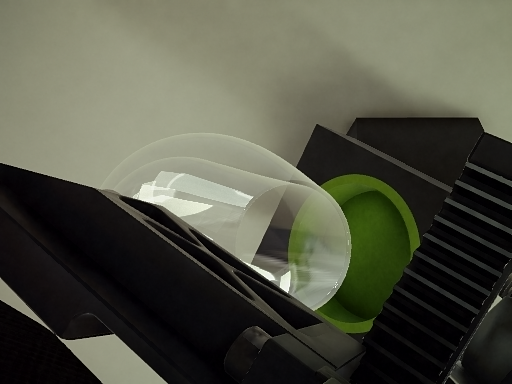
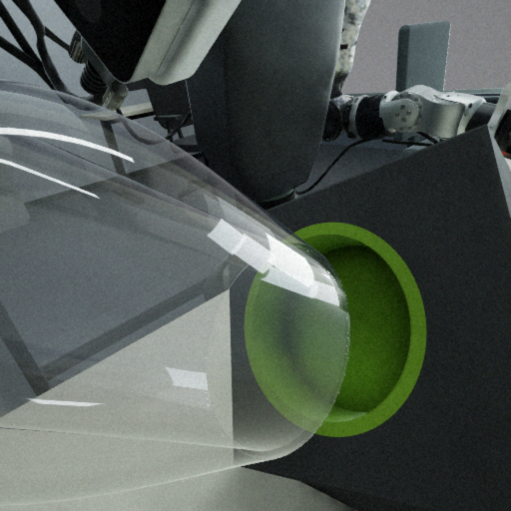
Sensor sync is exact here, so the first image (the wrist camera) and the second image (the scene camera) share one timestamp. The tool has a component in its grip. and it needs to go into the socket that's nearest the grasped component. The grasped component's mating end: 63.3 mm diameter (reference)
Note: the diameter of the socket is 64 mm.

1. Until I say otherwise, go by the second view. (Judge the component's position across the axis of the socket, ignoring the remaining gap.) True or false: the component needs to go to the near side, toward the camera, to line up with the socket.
False

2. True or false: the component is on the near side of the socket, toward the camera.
True

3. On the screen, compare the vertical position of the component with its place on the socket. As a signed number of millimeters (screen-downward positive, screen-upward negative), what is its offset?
+6 mm

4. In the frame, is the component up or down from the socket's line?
It's down from the line in the frame.

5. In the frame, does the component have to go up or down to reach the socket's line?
It has to go up in the frame.

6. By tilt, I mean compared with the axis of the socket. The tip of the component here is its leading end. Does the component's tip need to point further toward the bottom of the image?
No

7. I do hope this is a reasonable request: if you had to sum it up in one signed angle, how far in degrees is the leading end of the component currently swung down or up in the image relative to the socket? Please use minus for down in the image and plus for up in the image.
-10.6°

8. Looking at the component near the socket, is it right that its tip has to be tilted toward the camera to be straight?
No

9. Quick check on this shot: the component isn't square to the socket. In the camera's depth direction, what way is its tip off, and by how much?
Toward the camera, 7.2°

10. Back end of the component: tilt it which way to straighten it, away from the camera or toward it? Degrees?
Toward the camera, 7.2°
